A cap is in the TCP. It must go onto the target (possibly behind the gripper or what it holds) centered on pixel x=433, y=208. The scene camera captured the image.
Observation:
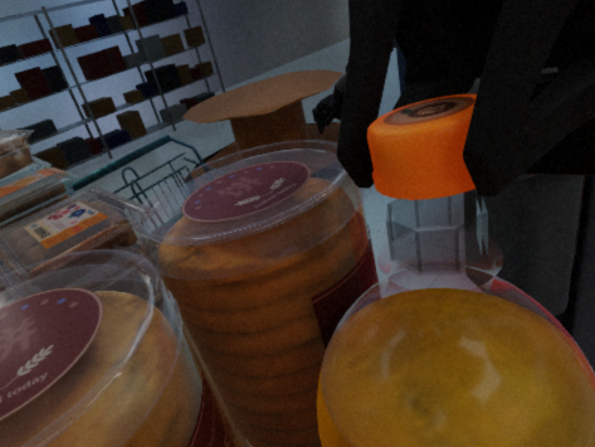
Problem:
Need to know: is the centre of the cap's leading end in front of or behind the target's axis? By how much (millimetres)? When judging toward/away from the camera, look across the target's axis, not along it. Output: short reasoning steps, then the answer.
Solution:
Leading end at (436, 172), target at (433, 208)
Gap along the axis ≈ 9.3 mm
Pushed straight on, it lands at (438, 204)
Its miss has a component of 4.1 px away from the viewer
Scale that way ≈ 1.8 px/mm
Offset = 4.1 / 1.8 = 2.3 mm
So: behind, 2.3 mm
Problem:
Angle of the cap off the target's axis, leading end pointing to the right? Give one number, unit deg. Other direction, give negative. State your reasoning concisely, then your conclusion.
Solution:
Leading end at (436, 172)
10 mm back along its center line: (430, 135)
If it were straight, that would be at (434, 136)
The difference has a component of 3.2 px to the left
At about 4.35 px/mm, that's 3.2 / 4.35 = 0.7 mm
Its top leans asin(0.7 / 10) = 4° that way, so its leading end points to the right
So: +4
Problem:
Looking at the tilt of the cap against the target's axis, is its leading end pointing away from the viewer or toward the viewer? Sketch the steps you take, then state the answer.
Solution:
If it were straight, the cap would be seen about 65° from end-on
It's seen about 69° from end-on
Its top leans 69 - 65 = 4° away from the viewer, so its leading end points toward the viewer
So: toward
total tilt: 5°
